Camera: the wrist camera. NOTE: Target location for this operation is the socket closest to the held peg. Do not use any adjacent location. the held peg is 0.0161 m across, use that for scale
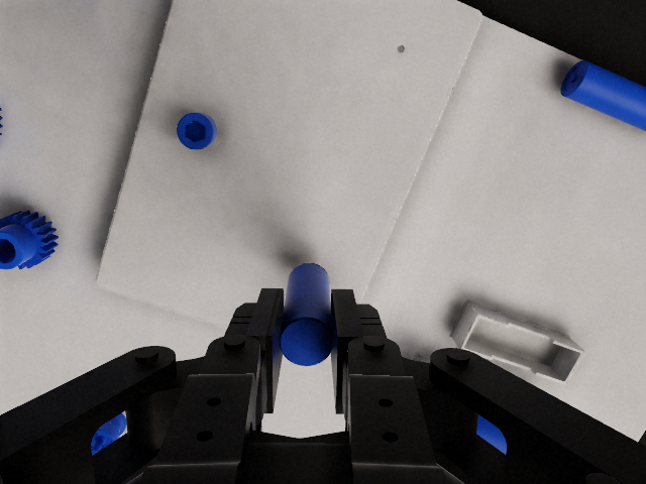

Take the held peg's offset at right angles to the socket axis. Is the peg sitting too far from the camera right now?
No

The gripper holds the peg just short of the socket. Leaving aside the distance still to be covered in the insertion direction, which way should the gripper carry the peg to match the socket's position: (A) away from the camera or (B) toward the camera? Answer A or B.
A

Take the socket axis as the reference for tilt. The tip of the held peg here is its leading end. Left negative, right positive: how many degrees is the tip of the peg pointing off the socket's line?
2°
